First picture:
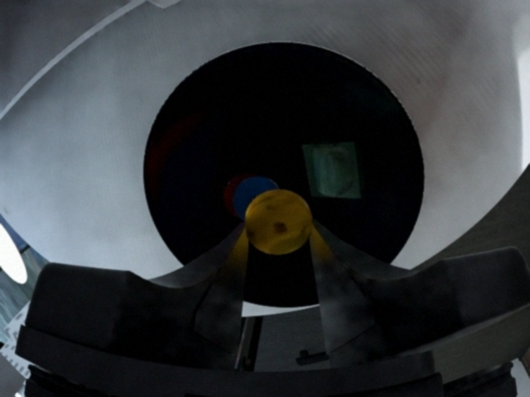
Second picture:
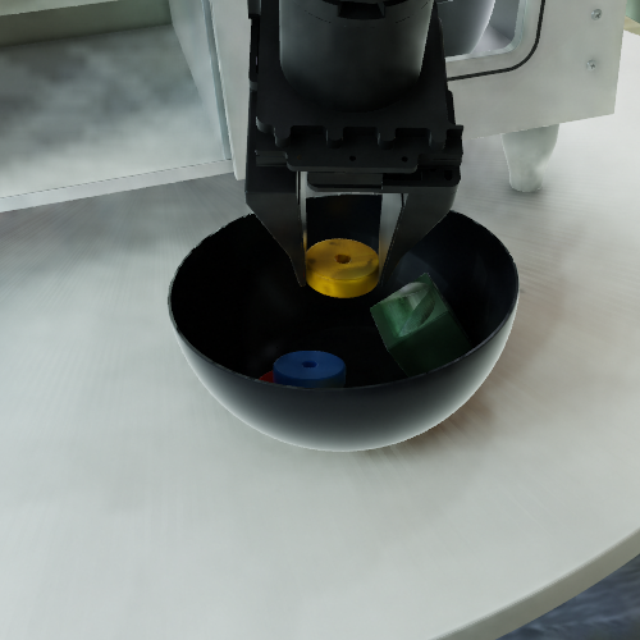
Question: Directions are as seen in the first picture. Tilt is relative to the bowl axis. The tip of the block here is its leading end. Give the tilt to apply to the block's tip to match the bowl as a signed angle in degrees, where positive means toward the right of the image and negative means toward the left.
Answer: +7°

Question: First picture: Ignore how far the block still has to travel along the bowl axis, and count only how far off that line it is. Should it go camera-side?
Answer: Yes.

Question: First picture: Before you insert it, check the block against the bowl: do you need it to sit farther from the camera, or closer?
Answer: Closer

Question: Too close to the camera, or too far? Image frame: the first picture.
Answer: Too far.
